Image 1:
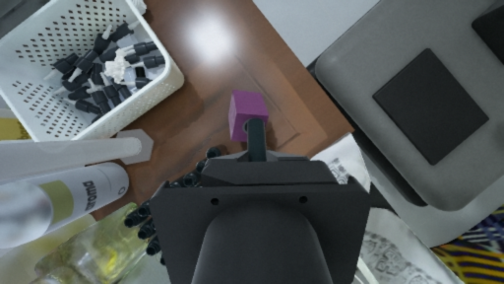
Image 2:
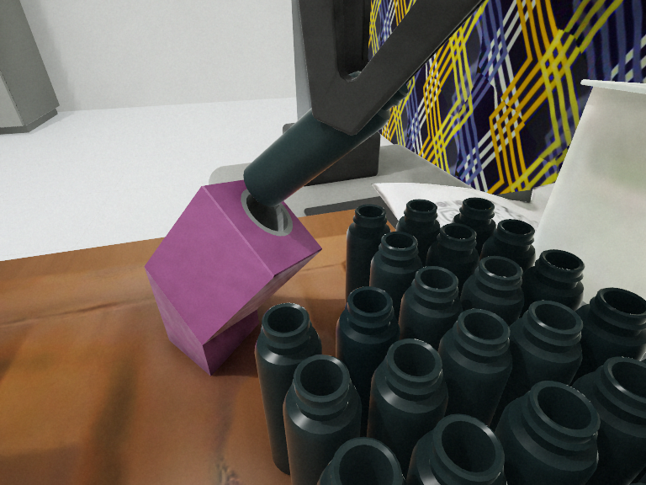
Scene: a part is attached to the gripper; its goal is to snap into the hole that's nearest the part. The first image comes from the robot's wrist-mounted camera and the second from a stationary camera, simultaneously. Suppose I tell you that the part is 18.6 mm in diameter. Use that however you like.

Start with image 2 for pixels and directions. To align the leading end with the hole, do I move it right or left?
Right
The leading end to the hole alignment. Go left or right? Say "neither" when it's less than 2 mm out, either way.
Right
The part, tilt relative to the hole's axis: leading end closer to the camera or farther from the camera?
Farther
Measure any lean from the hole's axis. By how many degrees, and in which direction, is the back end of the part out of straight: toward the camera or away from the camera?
8.8°, toward the camera
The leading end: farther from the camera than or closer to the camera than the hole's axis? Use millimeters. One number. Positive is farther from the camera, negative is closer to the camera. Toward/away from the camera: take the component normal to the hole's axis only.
3.4
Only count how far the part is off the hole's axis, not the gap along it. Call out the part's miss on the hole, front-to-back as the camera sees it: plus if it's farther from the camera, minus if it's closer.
+3.4 mm
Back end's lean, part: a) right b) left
a
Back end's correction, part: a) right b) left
b
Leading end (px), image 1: (255, 123)
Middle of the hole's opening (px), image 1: (253, 126)
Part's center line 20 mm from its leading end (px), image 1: (256, 137)
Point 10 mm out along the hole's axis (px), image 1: (254, 132)
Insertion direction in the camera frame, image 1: [-0.15, -0.67, 0.72]
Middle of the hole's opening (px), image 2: (267, 211)
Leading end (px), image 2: (262, 186)
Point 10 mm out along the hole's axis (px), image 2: (282, 194)
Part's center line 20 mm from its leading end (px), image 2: (296, 158)
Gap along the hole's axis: 5.0 mm
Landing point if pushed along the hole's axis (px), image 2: (255, 194)
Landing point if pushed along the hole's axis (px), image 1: (255, 120)
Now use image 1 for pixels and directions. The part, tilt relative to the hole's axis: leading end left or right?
Right
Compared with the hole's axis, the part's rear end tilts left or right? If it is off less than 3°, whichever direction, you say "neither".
Left
